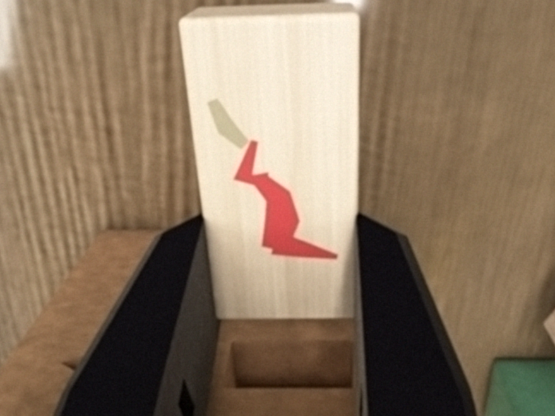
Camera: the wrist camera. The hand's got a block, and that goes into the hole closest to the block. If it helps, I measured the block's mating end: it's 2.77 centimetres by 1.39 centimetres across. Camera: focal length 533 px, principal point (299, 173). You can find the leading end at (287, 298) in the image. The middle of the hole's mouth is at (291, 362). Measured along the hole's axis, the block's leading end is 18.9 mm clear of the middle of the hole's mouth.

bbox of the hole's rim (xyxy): [222, 339, 357, 388]
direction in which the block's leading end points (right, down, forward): [0.04, 0.91, 0.41]
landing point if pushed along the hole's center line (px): (290, 369)
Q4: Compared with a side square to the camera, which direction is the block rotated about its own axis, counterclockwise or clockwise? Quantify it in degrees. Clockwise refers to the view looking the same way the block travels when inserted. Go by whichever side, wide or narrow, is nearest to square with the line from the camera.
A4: 5° clockwise
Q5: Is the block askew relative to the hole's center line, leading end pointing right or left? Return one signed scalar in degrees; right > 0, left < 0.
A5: 1
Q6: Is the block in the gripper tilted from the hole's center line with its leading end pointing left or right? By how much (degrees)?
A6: 1° right
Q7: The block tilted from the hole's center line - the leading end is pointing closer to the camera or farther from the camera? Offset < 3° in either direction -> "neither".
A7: neither
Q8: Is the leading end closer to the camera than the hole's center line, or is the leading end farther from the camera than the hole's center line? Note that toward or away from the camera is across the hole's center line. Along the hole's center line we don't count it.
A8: closer
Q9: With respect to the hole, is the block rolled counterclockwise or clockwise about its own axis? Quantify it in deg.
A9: 0°
